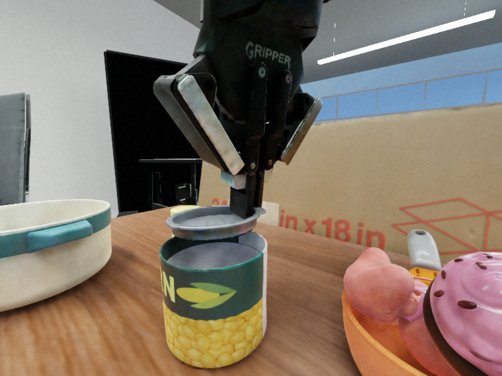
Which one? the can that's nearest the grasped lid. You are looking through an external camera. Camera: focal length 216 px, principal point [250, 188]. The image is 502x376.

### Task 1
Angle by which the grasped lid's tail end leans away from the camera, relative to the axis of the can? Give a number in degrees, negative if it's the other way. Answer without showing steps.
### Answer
1
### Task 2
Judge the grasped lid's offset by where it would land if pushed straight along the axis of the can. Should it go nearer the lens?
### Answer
Yes
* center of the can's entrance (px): [215, 243]
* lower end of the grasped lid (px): [215, 226]
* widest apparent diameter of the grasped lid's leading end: 85 px
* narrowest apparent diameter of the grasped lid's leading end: 25 px
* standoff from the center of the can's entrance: 3.1 mm
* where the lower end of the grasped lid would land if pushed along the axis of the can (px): [215, 230]
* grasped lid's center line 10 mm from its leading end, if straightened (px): [215, 213]
